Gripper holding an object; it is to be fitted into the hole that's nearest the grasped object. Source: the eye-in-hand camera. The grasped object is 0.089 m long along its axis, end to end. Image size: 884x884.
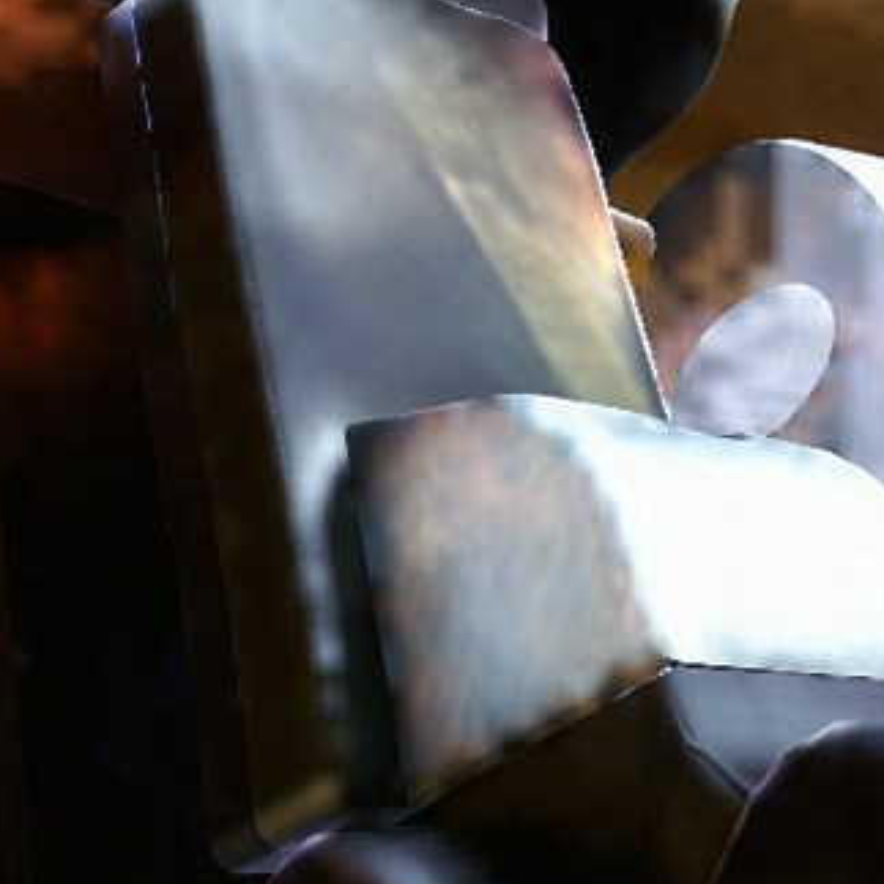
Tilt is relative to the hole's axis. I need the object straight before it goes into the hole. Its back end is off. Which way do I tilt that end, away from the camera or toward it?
Toward the camera.
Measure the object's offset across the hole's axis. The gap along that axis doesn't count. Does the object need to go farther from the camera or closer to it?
Closer to the camera, by 2 mm.
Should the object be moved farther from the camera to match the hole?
No
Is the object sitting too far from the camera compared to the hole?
Yes
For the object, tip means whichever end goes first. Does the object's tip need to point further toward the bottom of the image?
No
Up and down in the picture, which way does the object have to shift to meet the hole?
Down
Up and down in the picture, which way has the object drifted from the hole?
Up
